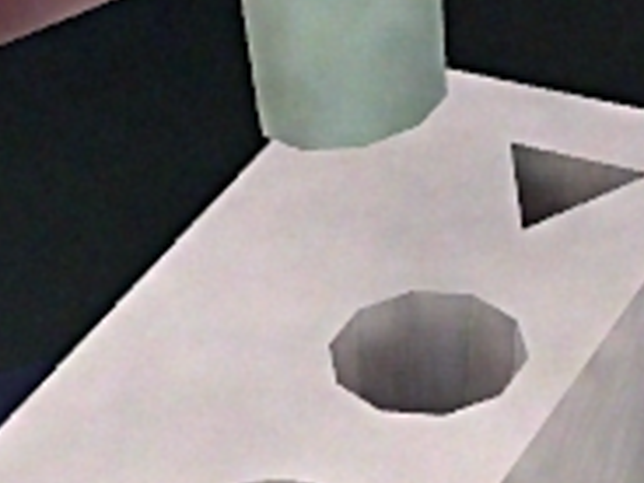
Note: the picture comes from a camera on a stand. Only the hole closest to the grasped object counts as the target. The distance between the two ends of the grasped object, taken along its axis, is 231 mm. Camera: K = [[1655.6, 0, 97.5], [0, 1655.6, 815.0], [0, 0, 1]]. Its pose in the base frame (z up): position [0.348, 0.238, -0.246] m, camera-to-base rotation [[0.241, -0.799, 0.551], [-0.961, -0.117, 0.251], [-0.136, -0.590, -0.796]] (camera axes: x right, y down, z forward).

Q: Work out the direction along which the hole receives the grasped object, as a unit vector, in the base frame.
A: [0.00, 0.00, -1.00]
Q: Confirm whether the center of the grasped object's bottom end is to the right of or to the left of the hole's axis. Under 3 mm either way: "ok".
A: Left
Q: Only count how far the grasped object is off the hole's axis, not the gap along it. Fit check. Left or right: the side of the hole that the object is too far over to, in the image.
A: Left
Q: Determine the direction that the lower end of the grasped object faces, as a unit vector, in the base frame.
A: [-0.07, -0.10, -0.99]
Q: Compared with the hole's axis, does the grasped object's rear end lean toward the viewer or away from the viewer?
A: Away
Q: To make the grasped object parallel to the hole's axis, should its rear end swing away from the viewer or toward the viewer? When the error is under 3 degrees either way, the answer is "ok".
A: Toward
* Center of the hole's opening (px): (427, 351)
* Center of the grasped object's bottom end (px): (350, 102)
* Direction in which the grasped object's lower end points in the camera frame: [0.21, 0.65, 0.73]
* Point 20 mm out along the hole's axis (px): (433, 112)
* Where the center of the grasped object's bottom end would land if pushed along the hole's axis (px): (354, 357)
